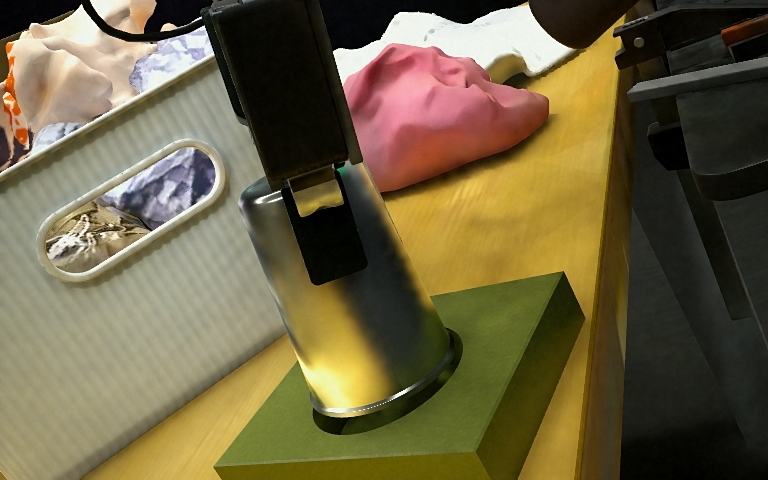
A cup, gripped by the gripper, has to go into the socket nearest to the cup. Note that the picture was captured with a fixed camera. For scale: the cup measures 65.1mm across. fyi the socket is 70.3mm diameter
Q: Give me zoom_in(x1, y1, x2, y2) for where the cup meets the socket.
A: zoom_in(220, 180, 520, 480)
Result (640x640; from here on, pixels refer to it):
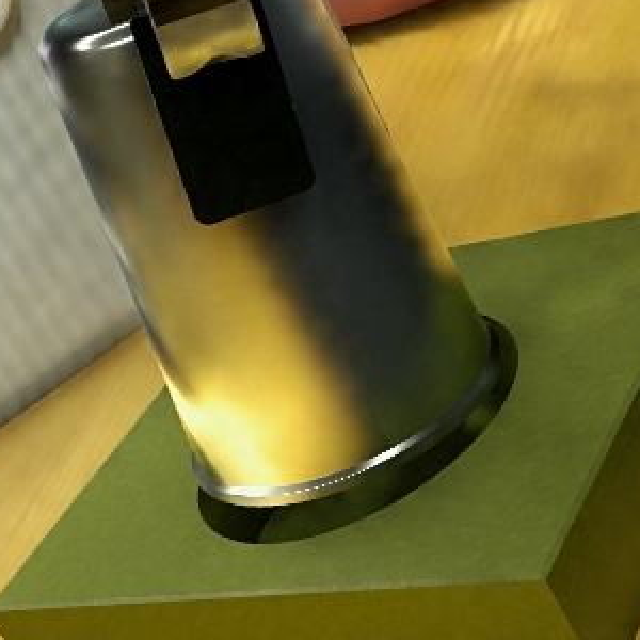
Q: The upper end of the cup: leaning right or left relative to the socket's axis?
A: Right
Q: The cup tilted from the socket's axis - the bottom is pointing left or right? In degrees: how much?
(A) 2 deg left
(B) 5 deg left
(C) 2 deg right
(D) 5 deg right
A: B
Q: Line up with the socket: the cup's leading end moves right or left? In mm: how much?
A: Left, 0.1 mm
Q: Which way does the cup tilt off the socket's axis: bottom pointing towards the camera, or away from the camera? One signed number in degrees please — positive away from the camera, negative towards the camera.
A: -1
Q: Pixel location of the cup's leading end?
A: (347, 405)
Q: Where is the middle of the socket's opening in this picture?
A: (355, 420)
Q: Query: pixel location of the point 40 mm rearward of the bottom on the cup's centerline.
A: (269, 229)
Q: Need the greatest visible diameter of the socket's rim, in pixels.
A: 359 px
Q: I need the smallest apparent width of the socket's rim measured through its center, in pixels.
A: 166 px
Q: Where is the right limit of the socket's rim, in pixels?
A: (508, 330)
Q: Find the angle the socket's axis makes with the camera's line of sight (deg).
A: 63 deg
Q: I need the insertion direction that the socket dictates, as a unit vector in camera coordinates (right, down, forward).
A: [0.45, 0.83, 0.33]
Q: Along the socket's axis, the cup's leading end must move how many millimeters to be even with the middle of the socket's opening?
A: 3.6 mm
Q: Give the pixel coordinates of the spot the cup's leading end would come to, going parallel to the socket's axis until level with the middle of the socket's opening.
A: (355, 419)
